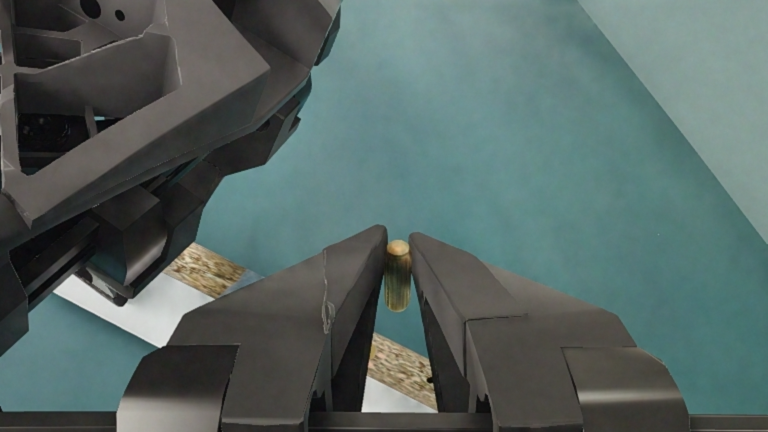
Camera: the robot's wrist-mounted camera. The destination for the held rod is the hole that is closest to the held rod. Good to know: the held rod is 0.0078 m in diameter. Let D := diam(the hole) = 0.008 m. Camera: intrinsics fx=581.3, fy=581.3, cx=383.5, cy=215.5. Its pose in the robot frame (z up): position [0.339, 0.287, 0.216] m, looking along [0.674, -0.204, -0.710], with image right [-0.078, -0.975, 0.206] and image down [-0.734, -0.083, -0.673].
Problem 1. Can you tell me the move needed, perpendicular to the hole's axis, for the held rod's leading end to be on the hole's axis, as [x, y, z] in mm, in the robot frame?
[-4.2, 6.9, 0.0]
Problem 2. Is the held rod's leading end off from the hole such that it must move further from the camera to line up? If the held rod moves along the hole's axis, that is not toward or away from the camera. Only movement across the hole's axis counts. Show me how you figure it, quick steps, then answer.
Bottom at [397, 304], hole at [363, 349]
Gap along the axis ≈ 20.0 mm
Pushed straight in, it lands at [383, 339]
Its miss has a component of 17.2 px further from the camera
Scale that way ≈ 2.67 px/mm
Offset = 17.2 / 2.67 = 6.4 mm
=> no
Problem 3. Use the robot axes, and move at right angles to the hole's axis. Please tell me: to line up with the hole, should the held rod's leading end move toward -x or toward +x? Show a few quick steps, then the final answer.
Move to the right ≈ -4.9 mm, along [-0.37, -0.93, 0.00]
Move further from the camera ≈ -6.4 mm, along [0.93, -0.37, 0.00]
x: -4.9 × -0.37 + -6.4 × 0.93 = -4.1 mm
=> -x
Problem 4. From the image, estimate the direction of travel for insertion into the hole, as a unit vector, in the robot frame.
[0.00, 0.00, -1.00]
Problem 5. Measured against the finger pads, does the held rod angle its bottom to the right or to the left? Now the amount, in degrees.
0°
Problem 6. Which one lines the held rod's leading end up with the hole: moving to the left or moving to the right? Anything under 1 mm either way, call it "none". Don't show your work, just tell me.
left
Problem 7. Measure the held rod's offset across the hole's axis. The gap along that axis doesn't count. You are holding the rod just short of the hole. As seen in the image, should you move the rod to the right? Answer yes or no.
No
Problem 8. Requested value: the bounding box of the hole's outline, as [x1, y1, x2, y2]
[350, 338, 375, 361]
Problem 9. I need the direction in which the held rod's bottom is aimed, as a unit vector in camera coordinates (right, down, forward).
[0.01, 0.74, 0.68]
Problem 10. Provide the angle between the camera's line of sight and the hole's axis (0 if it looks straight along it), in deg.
32°
